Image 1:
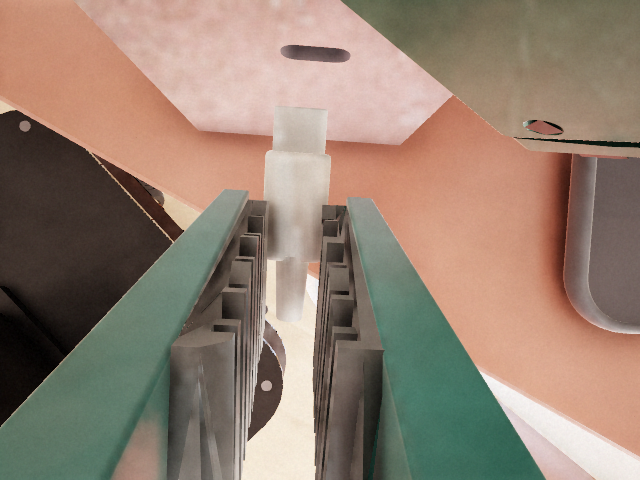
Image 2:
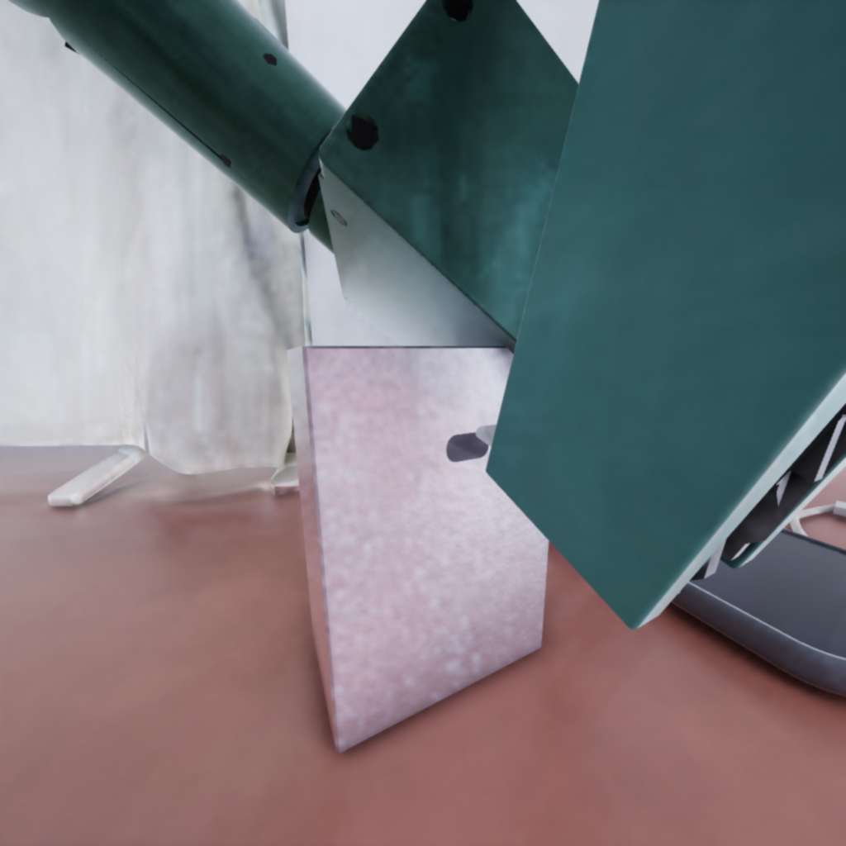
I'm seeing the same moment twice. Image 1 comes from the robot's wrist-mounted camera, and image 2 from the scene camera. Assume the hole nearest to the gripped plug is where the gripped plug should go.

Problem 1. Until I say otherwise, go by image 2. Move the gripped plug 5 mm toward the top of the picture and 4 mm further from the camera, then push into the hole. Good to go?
Not yet. That move goes the wrong way. Tilt the gripped plug's back end 11° toward the top of the picture and 5° nearer to the camera, pivoting on its leading end. Move the gripped plug 5 mm toward the bottom of the picture and 4 mm further from the camera. Then guide it straight in.
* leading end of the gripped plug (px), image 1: [301, 107]
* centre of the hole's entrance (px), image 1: [315, 54]
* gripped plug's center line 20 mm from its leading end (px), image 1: [293, 234]
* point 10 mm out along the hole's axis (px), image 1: [311, 113]
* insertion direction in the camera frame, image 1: [0.07, -1.00, 0.00]
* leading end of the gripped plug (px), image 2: [492, 429]
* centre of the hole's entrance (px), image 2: [468, 446]
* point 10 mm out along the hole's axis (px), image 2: [495, 458]
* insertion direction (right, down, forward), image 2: [-0.44, -0.17, 0.88]
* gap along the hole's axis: 11 mm
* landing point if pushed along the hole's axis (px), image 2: [462, 420]
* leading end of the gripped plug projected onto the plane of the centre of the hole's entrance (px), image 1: [305, 37]
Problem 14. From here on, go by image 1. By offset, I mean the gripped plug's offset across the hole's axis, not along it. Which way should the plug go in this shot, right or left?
It should go right.
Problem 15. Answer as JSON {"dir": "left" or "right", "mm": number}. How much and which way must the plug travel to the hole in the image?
{"dir": "right", "mm": 2}
